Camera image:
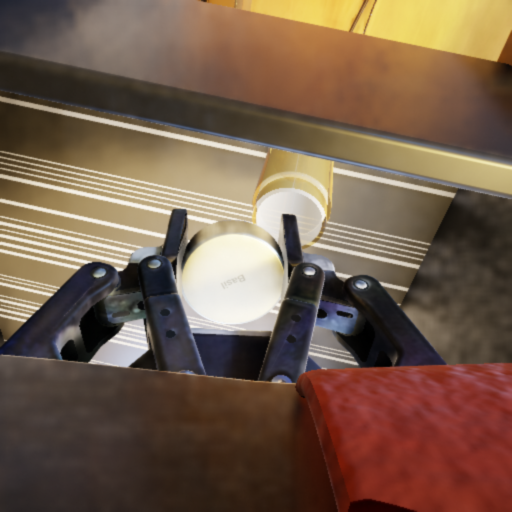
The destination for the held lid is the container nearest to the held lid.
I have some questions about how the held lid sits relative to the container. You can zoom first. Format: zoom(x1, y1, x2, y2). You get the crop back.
zoom(190, 60, 480, 350)
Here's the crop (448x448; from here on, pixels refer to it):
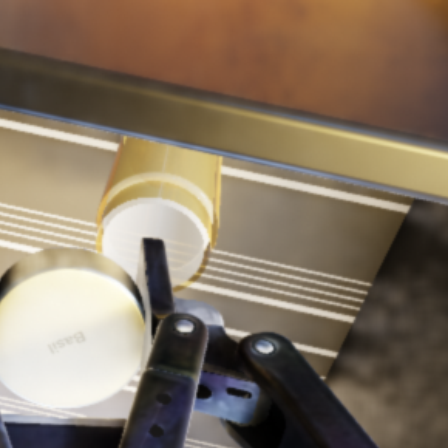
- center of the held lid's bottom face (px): (66, 318)
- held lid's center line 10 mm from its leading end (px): (66, 336)
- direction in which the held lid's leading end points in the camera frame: [-0.05, -0.46, 0.89]
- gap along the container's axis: 60.7 mm
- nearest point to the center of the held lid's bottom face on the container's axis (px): (135, 342)
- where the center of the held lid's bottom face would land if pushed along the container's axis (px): (99, 211)
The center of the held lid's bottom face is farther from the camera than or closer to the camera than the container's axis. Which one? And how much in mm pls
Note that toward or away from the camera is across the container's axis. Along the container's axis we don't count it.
2.4 mm closer
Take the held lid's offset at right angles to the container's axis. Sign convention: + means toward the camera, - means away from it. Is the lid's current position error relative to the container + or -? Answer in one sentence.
The error is +.
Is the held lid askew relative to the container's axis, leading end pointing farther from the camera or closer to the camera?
farther
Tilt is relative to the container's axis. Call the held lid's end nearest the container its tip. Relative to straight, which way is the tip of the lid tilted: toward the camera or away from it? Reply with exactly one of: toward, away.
away
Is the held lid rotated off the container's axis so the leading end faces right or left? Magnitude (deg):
10 deg left
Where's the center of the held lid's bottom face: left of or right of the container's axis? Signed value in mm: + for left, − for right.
20.7
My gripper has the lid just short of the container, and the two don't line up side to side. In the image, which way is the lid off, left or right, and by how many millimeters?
Left, 20.7 mm
